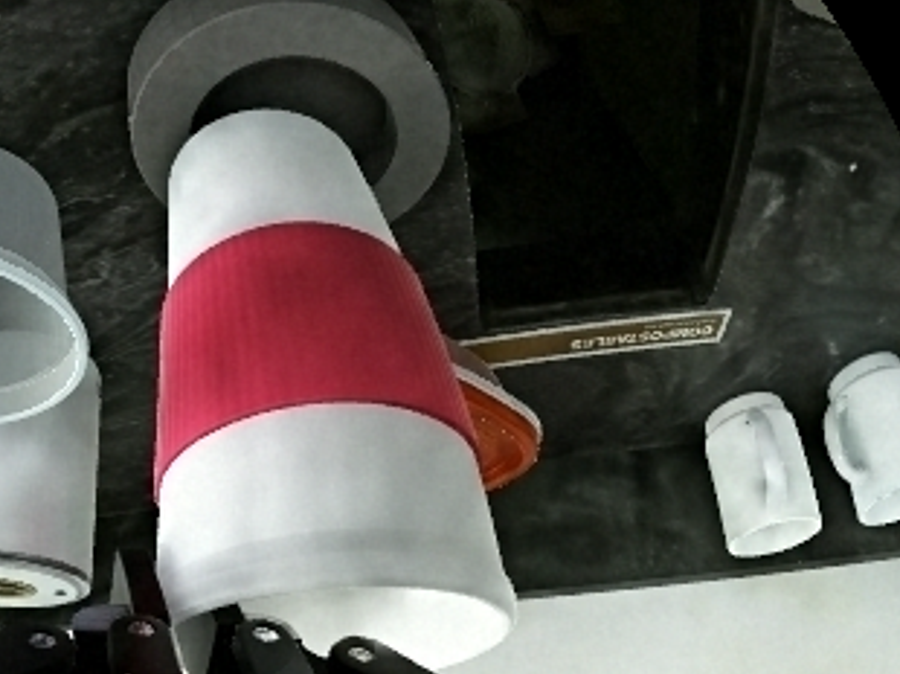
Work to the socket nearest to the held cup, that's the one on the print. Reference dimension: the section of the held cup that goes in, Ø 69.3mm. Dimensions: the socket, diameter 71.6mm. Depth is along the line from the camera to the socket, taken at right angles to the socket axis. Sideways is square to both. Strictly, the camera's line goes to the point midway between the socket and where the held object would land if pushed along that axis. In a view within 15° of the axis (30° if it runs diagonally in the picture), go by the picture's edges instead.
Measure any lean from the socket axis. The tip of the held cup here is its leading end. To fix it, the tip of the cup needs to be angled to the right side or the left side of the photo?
It needs to be angled to the right side.

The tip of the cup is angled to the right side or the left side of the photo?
It is angled to the left side.

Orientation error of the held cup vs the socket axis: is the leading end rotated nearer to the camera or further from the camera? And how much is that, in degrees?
4 degrees further

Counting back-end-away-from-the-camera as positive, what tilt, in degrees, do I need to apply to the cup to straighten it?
4 degrees

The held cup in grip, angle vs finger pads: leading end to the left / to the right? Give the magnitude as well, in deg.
1 degree right

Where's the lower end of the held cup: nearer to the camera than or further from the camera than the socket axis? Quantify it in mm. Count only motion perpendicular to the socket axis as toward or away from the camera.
15 mm further

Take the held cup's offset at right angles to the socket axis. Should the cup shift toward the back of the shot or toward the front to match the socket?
Toward the front
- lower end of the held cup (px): x=264, y=186
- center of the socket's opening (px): x=295, y=142
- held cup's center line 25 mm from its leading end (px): x=276, y=233
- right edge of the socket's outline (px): x=397, y=130
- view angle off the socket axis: 40 degrees
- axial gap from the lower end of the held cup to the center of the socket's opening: 4 mm
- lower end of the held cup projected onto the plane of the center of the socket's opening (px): x=263, y=179
